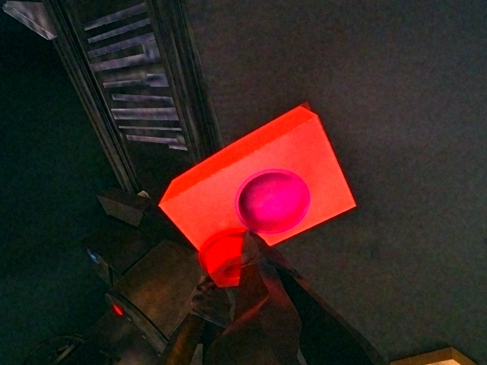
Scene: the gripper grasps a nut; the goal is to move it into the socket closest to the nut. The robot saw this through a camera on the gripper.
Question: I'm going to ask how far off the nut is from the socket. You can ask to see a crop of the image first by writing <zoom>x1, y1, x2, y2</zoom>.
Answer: <zoom>140, 115, 390, 365</zoom>
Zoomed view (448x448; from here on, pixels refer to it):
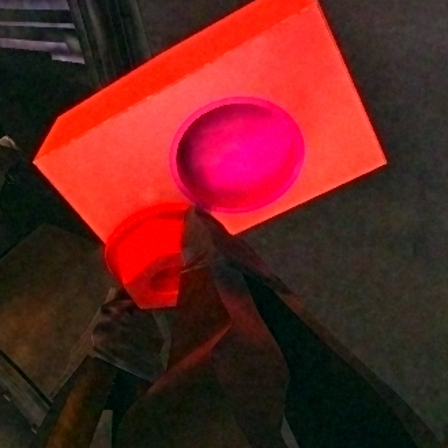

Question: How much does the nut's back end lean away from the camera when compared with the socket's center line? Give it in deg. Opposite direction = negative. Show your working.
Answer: If it were straight, the nut would be seen about 42° from end-on
It's seen about 52° from end-on
Its back end leans 52 - 42 = 10° away from the camera, so its leading end points toward the camera
Answer: 10

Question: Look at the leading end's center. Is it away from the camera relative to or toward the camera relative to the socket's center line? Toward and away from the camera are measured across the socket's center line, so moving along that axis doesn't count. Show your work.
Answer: Leading end at [162, 242], socket at [236, 159]
Gap along the axis ≈ 13.6 mm
Pushed straight in, it lands at [162, 214]
Its miss has a component of 46.7 px away from the camera
Scale that way ≈ 2.57 px/mm
Offset = 46.7 / 2.57 = 18.2 mm
Answer: Away

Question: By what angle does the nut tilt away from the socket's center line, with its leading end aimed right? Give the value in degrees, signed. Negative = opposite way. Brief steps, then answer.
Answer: Leading end at [162, 242]
10 mm back along its center line: [169, 270]
If it were straight, that would be at [161, 267]
The difference has a component of 6.8 px right
At about 3.53 px/mm, that's 6.8 / 3.53 = 1.9 mm
Its back end leans asin(1.9 / 10) = 11° that way, so its leading end points left
Answer: -11
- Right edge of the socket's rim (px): [297, 152]
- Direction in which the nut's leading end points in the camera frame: [-0.24, -0.56, 0.79]
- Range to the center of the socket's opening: 13.1 cm
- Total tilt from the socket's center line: 16 degrees
